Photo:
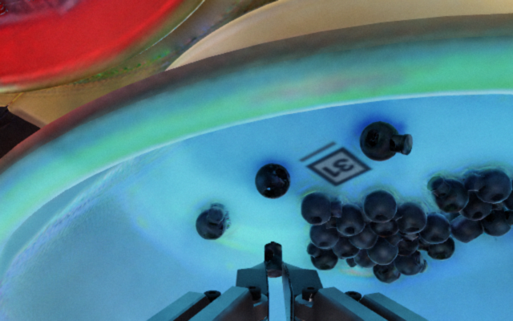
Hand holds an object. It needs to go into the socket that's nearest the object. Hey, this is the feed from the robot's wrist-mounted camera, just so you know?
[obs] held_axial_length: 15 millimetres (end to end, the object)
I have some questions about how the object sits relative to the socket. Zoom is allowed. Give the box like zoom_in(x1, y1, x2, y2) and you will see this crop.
zoom_in(210, 170, 340, 300)
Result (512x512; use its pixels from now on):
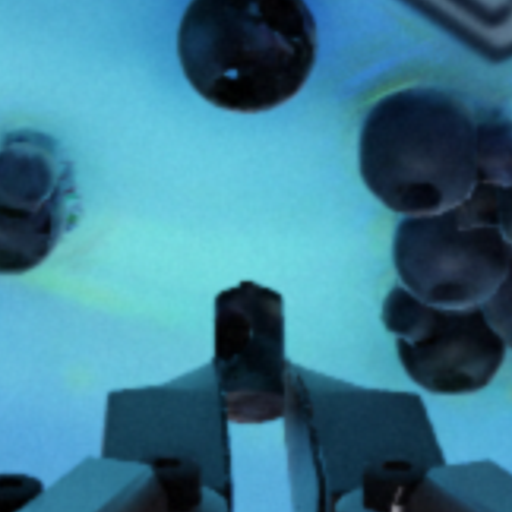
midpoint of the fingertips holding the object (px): (249, 374)
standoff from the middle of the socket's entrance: 27.6 mm
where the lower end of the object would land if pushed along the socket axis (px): (245, 88)
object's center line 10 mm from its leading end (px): (249, 363)
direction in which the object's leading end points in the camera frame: [0.00, -0.80, 0.59]
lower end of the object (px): (248, 285)
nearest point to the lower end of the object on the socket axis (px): (250, 284)
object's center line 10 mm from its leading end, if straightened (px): (249, 363)
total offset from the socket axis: 0.3 mm
